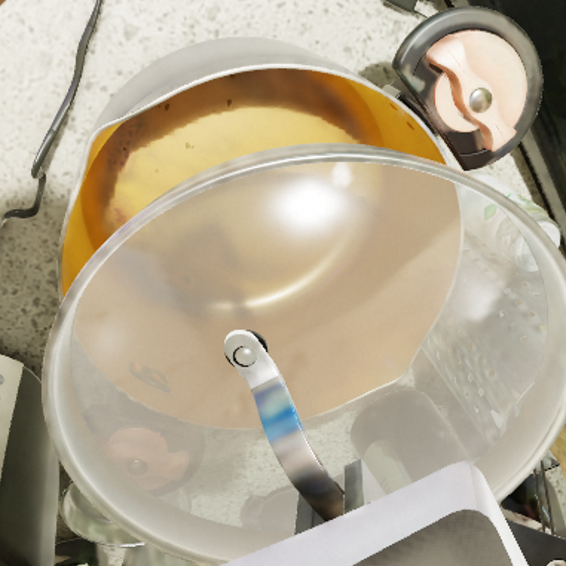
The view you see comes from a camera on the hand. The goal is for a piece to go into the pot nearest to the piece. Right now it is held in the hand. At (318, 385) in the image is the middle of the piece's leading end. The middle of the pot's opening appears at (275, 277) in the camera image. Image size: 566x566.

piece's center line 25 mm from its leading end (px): (327, 425)
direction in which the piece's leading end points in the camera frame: [-0.15, -0.54, 0.83]
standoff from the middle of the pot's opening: 75 mm
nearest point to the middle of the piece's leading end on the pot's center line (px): (314, 364)
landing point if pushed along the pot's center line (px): (279, 295)
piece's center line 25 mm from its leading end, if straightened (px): (336, 424)
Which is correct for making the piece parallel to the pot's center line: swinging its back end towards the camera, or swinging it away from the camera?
away
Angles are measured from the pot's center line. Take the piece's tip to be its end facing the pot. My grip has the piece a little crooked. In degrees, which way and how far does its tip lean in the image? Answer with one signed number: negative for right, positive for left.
-8°
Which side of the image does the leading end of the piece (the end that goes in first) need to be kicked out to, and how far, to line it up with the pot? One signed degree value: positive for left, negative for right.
8°
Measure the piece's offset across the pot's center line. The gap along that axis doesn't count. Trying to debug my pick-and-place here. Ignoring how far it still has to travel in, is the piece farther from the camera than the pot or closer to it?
Farther
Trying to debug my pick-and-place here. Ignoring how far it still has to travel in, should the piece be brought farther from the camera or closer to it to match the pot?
Closer
